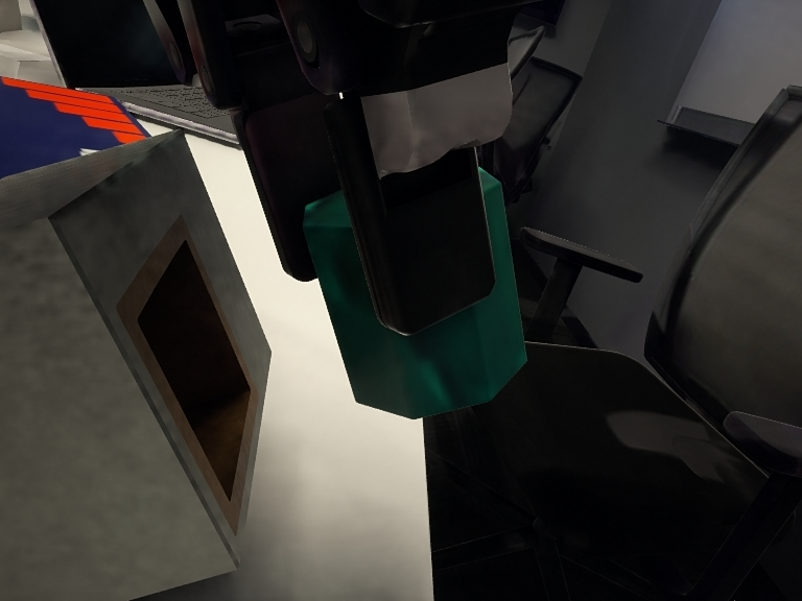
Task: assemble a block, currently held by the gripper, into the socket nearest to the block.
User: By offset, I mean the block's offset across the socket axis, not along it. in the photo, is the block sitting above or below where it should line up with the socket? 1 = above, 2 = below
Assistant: 1
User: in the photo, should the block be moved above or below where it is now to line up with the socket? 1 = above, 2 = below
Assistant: 2
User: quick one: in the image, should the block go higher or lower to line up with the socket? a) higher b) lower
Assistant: b
